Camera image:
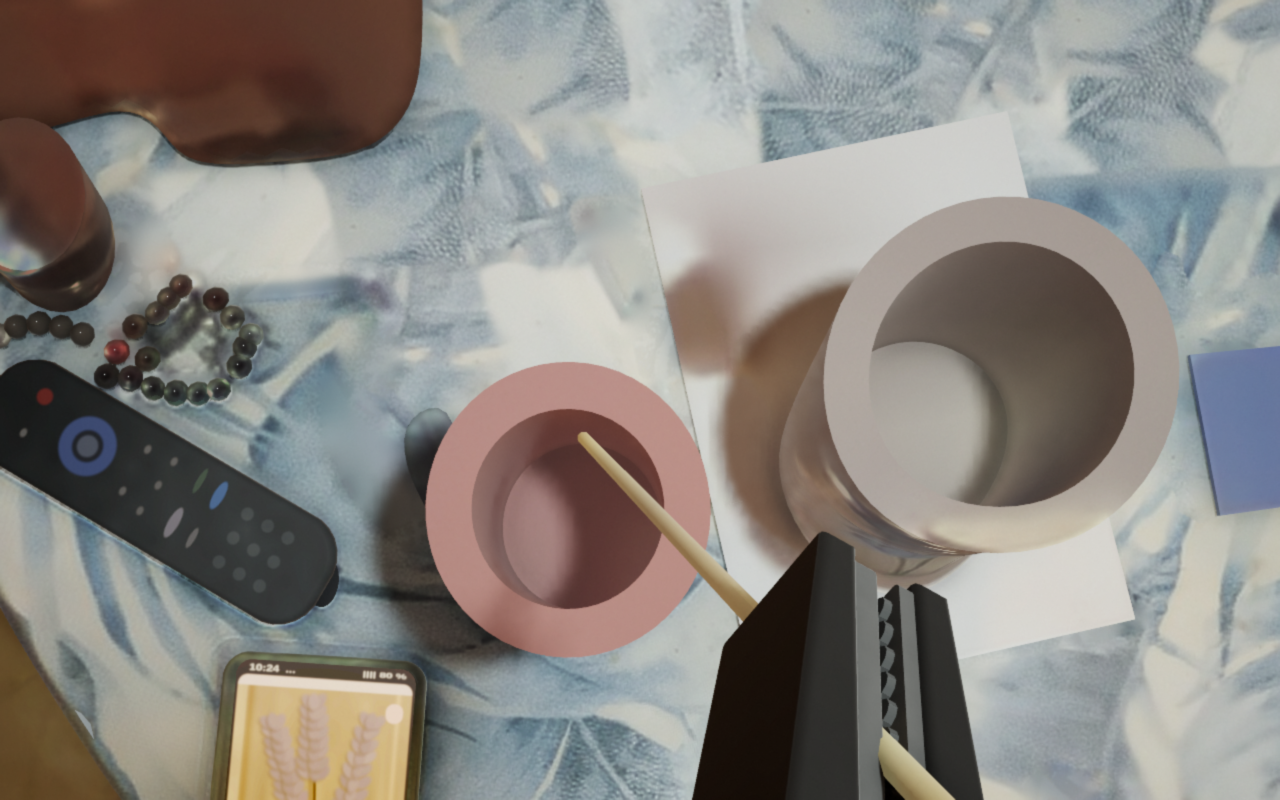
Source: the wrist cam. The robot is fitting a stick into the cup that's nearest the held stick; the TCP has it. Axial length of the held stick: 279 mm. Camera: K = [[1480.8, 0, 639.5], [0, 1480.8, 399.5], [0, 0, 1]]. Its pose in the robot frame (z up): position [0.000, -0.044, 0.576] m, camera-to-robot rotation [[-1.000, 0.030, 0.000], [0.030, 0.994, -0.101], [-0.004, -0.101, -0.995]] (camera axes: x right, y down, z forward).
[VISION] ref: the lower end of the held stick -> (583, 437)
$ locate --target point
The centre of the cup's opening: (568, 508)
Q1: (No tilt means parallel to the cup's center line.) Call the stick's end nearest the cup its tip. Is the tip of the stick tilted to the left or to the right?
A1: The tip is tilted to the left.

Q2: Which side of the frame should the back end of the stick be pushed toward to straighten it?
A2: Left

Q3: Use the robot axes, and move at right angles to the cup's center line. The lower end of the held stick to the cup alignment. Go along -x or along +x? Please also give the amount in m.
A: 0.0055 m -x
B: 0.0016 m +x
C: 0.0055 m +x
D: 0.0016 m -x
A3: C

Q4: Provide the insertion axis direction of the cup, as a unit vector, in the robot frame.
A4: [0.00, 0.00, -1.00]

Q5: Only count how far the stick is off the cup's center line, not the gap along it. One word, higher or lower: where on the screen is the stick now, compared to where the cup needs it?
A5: higher

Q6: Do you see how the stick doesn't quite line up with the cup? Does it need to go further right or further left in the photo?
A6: It needs to go further left.

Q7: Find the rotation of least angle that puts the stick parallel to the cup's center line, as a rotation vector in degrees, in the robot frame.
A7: [12, 9, 0]

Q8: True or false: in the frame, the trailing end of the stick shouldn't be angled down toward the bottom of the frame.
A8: True

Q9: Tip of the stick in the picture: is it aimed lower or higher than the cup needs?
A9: higher

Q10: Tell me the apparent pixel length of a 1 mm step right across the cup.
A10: 3.7

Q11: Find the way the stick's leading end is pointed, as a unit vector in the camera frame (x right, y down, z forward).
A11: [-0.15, -0.10, 0.98]

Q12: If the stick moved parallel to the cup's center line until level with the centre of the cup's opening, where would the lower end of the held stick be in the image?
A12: (587, 444)

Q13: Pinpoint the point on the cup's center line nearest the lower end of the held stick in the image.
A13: (564, 505)

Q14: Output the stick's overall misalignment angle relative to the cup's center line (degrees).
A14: 15
